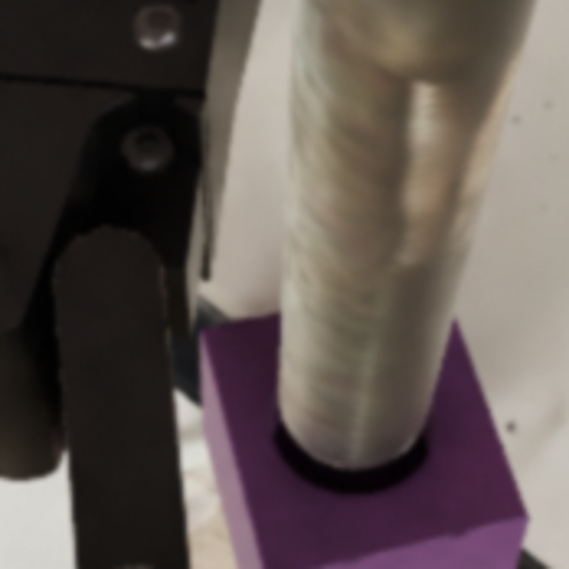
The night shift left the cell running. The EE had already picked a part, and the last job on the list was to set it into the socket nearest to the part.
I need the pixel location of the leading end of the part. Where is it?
(354, 395)

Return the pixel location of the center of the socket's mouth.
(353, 417)

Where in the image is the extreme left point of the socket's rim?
(269, 408)

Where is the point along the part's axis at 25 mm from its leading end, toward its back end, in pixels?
(361, 349)

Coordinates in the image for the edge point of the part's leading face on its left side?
(279, 387)

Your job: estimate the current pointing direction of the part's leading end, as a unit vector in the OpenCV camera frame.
[-0.07, 0.49, 0.87]

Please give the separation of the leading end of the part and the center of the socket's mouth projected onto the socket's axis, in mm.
11.1

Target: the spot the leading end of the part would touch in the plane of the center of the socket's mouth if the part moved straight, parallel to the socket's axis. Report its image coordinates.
(351, 425)

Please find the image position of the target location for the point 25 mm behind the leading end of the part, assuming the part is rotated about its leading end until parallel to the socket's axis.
(362, 323)

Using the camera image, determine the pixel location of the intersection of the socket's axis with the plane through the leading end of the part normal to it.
(356, 387)

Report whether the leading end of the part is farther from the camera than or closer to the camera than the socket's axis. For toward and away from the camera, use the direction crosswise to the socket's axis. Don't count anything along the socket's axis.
Closer

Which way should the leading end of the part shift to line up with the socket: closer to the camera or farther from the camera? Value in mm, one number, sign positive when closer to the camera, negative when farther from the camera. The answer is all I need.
-1.9

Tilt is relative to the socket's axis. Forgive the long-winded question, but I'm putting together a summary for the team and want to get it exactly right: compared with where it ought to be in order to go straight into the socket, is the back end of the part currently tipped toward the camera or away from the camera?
Toward

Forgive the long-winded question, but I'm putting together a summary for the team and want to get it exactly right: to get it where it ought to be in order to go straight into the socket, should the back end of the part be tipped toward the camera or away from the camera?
Away

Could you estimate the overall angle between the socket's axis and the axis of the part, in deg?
11
